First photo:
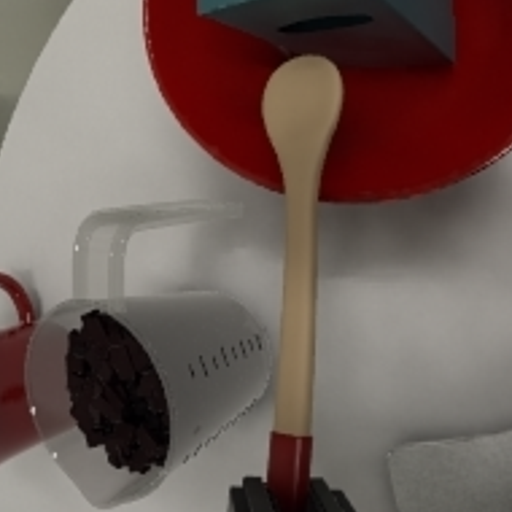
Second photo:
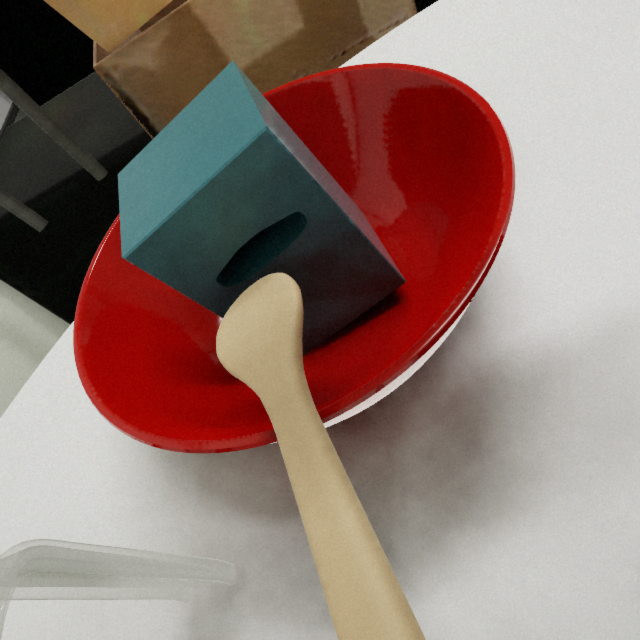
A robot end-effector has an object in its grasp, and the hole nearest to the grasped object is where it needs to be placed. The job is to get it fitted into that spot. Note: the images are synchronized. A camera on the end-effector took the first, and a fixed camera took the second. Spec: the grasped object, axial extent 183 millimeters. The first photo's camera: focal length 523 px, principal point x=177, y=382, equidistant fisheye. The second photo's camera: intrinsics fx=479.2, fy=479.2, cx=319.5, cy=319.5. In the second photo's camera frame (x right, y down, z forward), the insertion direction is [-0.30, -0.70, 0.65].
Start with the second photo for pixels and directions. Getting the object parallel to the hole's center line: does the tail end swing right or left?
left
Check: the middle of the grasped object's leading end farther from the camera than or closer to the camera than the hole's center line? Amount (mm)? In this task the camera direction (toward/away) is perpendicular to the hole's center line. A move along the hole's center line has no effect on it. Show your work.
The second photo: leading end at x=247, y=293, hole at x=260, y=250
The first photo: leading end at x=300, y=58, hole at x=323, y=23
Let g be the gap along the axis, d the offset away from the second photo's camera, and s the offset to the right in the second photo
s ≈ -7.8 mm
In the second photo it looks 10.6 mm out along the axis: 0.64 g + 0.77 d + 0.03 s = 10.6
In the first photo it looks 12.2 mm out along the axis: 0.94 g + 0.35 d - 0.02 s = 12.2
Solving: g = 11.0 mm, d = 5.0 mm
Final answer: 5.0 mm farther
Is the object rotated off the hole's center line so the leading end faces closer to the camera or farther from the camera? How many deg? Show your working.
If it were straight, the object would be seen about 44° from end-on
It's seen about 32° from end-on
Its tail end leans 44 - 32 = 12° closer to the camera, so its leading end points farther from the camera
Final answer: 12 degrees farther
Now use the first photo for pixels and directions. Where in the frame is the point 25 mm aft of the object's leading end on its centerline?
x=301, y=127
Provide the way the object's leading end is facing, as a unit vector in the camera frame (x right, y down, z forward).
[0.04, -0.99, -0.12]
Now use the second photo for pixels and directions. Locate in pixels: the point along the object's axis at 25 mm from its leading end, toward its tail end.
x=265, y=342
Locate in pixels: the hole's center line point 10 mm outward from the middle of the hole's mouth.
x=268, y=271
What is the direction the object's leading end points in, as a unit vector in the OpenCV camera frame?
[-0.31, -0.53, 0.79]
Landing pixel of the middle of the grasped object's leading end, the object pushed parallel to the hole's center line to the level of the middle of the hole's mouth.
x=239, y=270
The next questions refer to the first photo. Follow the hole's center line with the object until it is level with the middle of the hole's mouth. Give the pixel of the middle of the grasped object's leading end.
x=300, y=28
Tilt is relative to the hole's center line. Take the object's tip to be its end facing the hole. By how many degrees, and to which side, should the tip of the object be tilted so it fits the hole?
2° to the right
